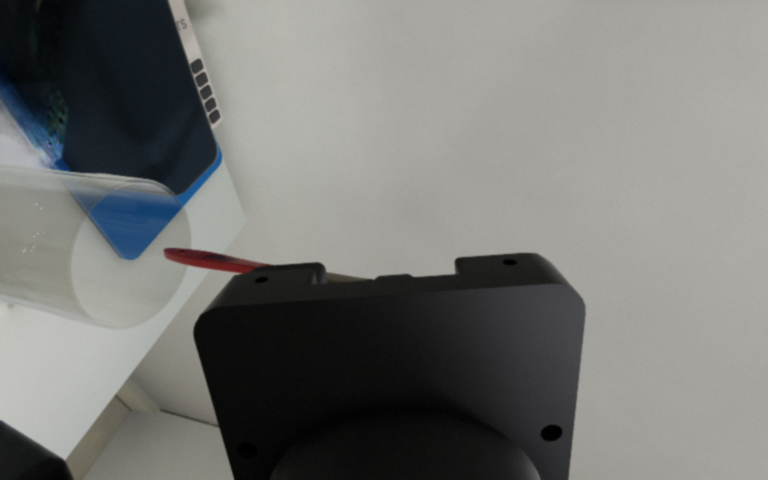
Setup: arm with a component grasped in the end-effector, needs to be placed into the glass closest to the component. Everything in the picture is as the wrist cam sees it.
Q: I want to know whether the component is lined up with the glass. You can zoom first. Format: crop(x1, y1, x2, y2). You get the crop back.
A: crop(30, 90, 300, 360)
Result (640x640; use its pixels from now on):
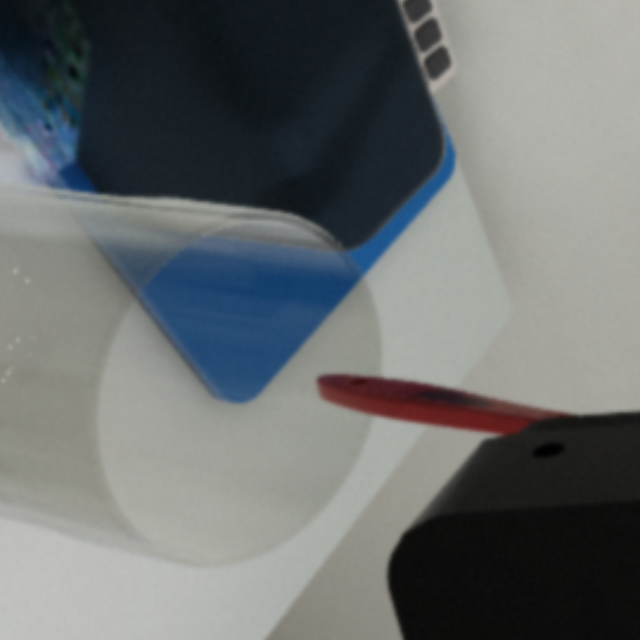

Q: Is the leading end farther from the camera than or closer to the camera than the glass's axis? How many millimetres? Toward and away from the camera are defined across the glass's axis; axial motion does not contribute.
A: 13 mm farther

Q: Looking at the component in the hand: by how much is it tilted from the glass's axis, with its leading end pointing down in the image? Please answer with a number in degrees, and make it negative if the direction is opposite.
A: 0

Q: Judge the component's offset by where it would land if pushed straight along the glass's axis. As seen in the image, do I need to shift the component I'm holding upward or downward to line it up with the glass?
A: downward

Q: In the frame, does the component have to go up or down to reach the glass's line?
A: It has to go down in the frame.

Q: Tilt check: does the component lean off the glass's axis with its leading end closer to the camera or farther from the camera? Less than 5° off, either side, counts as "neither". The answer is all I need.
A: farther

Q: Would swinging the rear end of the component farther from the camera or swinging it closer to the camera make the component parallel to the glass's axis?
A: farther
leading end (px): (320, 385)
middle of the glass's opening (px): (261, 390)
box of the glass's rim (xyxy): [100, 222, 377, 559]
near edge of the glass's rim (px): (107, 363)
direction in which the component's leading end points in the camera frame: [-0.88, -0.10, 0.46]
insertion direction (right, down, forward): [-0.96, -0.15, 0.22]
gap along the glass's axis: 5 mm
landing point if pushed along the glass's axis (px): (304, 382)
